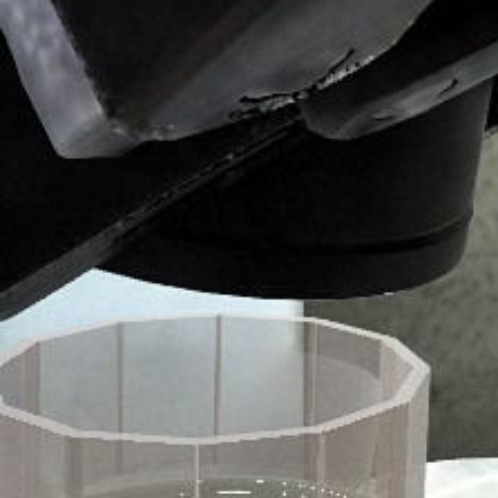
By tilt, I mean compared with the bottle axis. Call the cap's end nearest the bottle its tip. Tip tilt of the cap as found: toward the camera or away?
As found, the tip is tilted 8° away from the camera.
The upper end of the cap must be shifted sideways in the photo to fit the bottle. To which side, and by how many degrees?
Left, 9°
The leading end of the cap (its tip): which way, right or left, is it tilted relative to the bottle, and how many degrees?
Left, 9°
